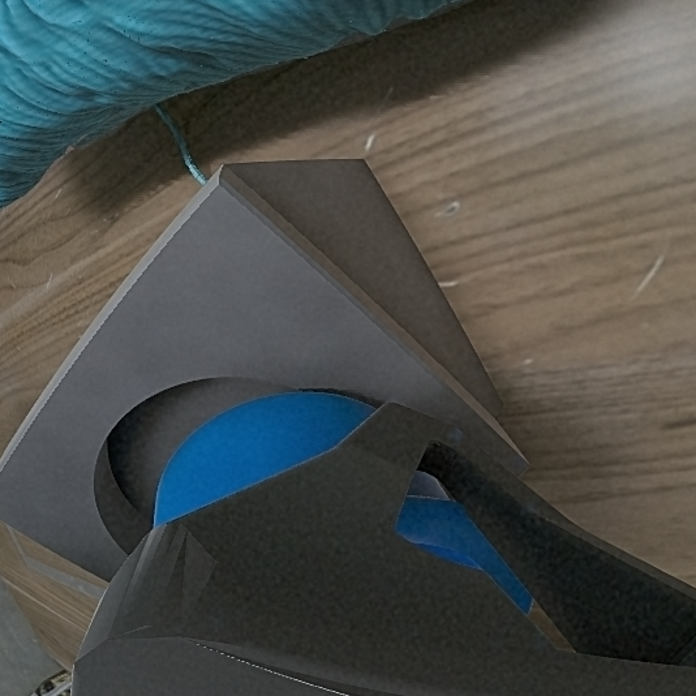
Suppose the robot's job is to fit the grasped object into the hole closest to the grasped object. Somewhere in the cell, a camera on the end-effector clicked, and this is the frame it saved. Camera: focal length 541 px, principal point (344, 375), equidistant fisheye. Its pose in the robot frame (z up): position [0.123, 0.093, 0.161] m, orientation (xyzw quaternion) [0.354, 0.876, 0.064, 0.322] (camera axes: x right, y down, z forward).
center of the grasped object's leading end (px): (291, 502)
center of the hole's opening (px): (232, 502)
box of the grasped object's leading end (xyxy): [157, 389, 416, 585]
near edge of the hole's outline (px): (218, 377)
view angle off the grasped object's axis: 44 deg
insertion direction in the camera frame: [-0.18, -0.46, 0.87]
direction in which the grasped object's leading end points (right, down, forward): [-0.24, -0.49, 0.84]
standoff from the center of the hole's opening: 3.4 mm
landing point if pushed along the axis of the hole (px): (289, 493)
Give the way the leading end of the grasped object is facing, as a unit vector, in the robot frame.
[0.36, -0.62, -0.70]
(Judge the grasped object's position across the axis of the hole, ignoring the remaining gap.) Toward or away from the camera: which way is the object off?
Toward the camera
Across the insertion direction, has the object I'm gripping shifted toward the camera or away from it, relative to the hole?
It has shifted toward the camera.
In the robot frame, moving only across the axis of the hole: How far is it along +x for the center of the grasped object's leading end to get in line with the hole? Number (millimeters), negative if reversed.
7.9
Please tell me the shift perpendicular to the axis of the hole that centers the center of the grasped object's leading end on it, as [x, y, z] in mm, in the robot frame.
[7.9, -7.4, 9.4]
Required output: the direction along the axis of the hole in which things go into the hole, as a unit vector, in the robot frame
[0.36, -0.56, -0.74]
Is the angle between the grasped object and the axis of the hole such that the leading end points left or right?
left
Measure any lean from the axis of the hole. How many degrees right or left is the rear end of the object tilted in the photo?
3° right.
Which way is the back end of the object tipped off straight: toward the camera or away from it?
The back end is tipped away from the camera.
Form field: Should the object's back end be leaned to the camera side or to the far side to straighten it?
The back end should be leaned 2° to the camera side.
